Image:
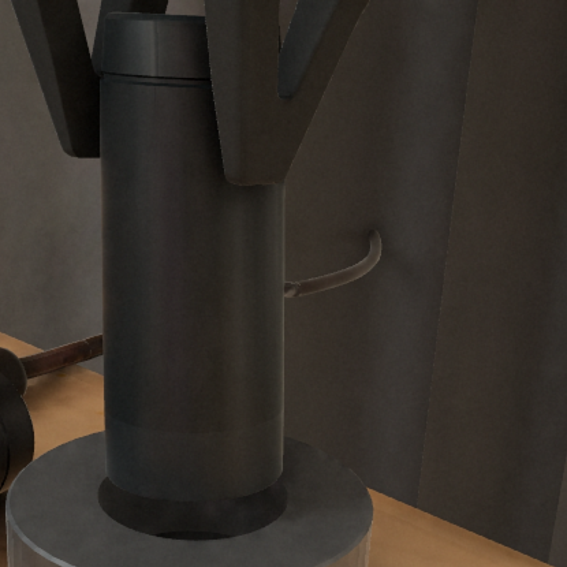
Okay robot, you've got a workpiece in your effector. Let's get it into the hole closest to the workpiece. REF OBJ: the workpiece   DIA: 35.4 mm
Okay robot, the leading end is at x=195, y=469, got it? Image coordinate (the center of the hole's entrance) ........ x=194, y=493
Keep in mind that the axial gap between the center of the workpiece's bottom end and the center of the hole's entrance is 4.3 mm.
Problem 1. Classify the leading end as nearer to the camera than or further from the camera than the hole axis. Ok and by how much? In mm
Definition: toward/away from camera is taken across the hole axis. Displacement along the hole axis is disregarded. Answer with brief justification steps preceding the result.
Leading end at x=195, y=469, hole at x=194, y=493
Gap along the axis ≈ 4.3 mm
Pushed straight in, it lands at x=194, y=488
Its miss has a component of 5.4 px further from the camera
Scale that way ≈ 2.25 px/mm
Offset = 5.4 / 2.25 = 2.4 mm
Answer: Further, 2.4 mm
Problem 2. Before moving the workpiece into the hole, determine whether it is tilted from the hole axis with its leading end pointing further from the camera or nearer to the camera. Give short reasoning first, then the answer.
If it were straight, the workpiece would be seen about 64° from end-on
It's seen about 69° from end-on
Its top leans 69 - 64 = 5° further from the camera, so its leading end points nearer to the camera
Answer: Nearer
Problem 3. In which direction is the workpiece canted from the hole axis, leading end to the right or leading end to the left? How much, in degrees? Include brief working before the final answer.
Leading end at x=195, y=469
50 mm back along its center line: x=193, y=222
If it were straight, that would be at x=203, y=227
The difference has a component of 9.6 px to the left
At about 5.4 px/mm, that's 9.6 / 5.4 = 1.8 mm
Its top leans asin(1.8 / 50) = 2° that way, so its leading end points to the right
Answer: Right, 2 degrees
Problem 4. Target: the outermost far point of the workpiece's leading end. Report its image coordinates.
x=196, y=441
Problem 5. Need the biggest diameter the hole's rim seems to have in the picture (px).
191 px
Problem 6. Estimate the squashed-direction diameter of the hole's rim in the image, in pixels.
87 px
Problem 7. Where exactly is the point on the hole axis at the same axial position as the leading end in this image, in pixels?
x=194, y=475
